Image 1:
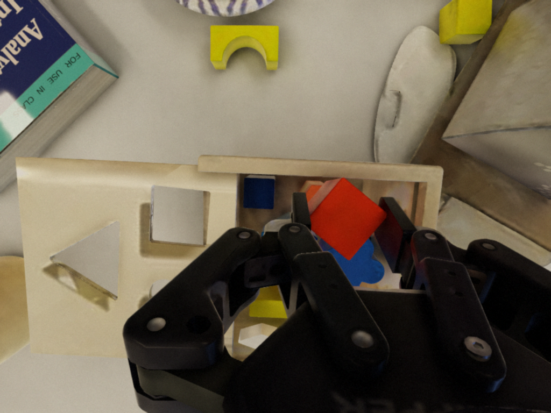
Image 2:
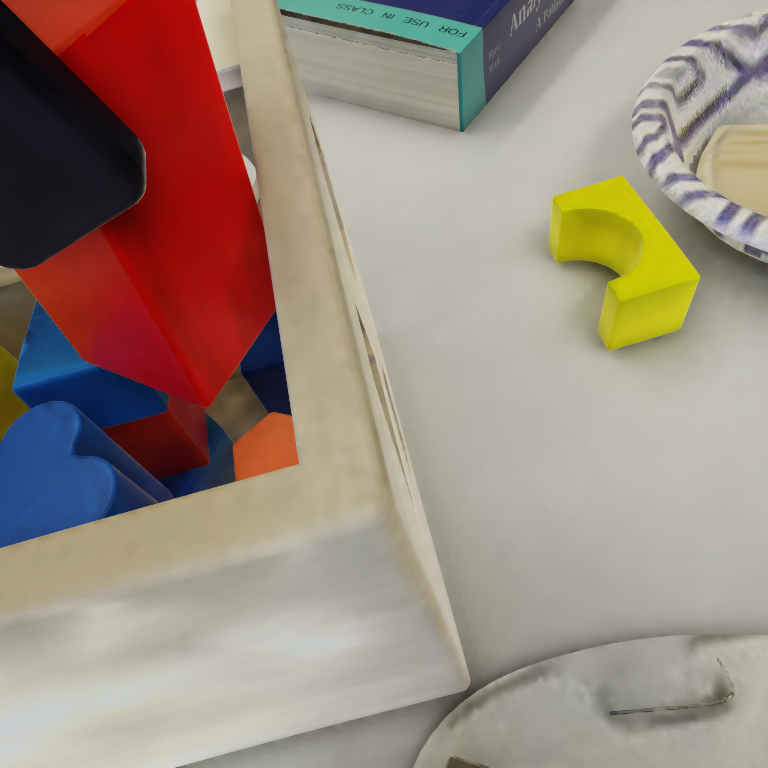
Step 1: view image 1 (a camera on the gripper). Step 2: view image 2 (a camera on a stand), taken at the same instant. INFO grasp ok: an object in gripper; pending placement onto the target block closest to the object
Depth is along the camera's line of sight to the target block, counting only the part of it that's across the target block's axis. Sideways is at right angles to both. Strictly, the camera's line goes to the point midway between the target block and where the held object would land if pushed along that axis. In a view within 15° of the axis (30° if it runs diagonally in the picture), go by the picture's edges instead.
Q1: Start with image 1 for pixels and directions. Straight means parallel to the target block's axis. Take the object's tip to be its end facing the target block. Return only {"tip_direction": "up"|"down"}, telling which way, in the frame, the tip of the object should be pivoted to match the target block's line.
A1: {"tip_direction": "up"}
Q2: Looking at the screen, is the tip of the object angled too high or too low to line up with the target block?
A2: Too low
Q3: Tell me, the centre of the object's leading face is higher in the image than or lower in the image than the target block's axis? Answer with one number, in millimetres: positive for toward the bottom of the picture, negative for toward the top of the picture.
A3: -0.1
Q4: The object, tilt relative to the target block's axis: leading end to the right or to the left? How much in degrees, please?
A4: 0 deg
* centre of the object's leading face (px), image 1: [329, 211]
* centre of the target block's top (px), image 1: [319, 200]
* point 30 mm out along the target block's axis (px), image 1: [324, 205]
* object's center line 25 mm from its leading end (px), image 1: [335, 213]
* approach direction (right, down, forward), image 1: [0.01, -0.15, 0.99]
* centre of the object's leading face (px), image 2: [188, 328]
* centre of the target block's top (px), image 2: [277, 453]
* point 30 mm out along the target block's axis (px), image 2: [234, 394]
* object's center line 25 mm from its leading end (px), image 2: [135, 228]
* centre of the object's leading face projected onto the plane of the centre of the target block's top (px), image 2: [277, 453]
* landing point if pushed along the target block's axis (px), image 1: [319, 200]
